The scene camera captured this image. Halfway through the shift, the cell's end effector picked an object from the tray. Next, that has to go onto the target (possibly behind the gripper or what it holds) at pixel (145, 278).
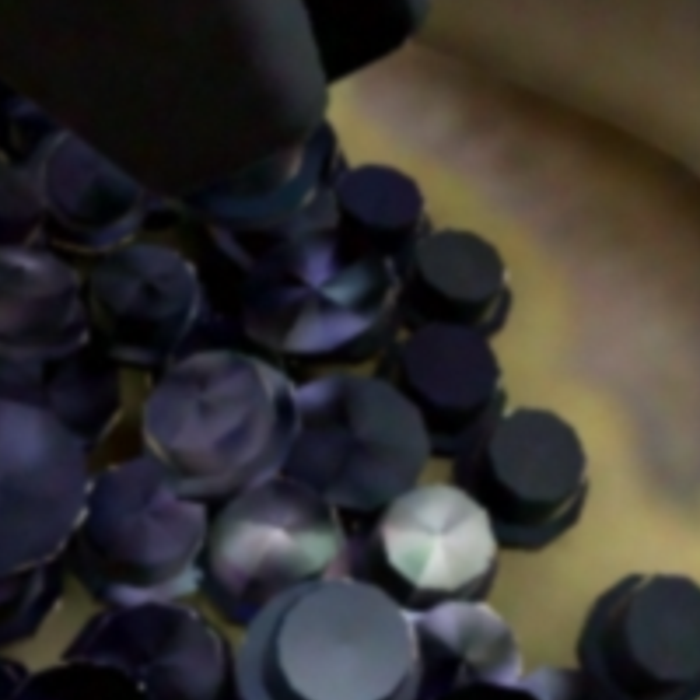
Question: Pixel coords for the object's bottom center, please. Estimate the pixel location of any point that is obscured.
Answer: [226, 155]

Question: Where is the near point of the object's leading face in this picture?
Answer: [221, 229]

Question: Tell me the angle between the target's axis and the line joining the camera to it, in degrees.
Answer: 42

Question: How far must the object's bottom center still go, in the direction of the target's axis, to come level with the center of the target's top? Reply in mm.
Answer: 21.9 mm

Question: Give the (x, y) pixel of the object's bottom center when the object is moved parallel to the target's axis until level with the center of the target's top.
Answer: [197, 353]

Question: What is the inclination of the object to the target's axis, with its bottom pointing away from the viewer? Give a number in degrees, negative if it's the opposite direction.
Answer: 4

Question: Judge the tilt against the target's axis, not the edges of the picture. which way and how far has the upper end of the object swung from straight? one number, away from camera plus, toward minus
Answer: -4°

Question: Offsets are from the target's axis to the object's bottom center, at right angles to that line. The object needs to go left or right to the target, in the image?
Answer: Left

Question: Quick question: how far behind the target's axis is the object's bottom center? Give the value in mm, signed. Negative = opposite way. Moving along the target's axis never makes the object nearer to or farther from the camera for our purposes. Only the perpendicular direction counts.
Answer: -7.7

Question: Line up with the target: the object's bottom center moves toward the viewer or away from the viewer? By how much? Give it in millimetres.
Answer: 7.7 mm away

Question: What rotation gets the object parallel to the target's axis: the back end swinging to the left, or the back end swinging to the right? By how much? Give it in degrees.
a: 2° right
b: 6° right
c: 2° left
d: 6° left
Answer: d

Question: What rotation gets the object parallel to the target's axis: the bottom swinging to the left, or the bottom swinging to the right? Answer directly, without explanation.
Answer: Right
